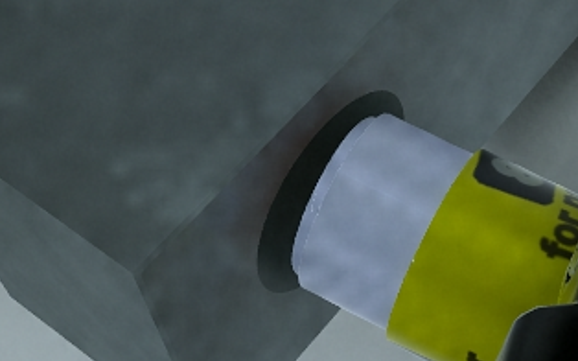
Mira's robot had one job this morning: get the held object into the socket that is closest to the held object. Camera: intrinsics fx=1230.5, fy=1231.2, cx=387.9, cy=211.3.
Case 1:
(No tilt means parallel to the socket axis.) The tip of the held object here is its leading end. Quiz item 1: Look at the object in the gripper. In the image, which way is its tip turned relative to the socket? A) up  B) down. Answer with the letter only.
B

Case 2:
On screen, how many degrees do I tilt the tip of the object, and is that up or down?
6°, up

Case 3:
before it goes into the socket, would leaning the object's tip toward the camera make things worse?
yes

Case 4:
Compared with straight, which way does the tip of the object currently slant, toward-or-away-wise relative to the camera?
Toward the camera

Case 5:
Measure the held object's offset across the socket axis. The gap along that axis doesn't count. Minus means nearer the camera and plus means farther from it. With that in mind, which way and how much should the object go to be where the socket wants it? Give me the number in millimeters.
+9.7 mm

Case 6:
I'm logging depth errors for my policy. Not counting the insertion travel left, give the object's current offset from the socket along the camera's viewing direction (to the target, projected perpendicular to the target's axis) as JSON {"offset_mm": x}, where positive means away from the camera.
{"offset_mm": -9.7}

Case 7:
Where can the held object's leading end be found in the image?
(333, 194)

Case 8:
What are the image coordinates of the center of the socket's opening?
(334, 193)

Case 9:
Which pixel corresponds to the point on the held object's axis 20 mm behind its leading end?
(461, 258)

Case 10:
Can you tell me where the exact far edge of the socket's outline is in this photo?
(369, 216)
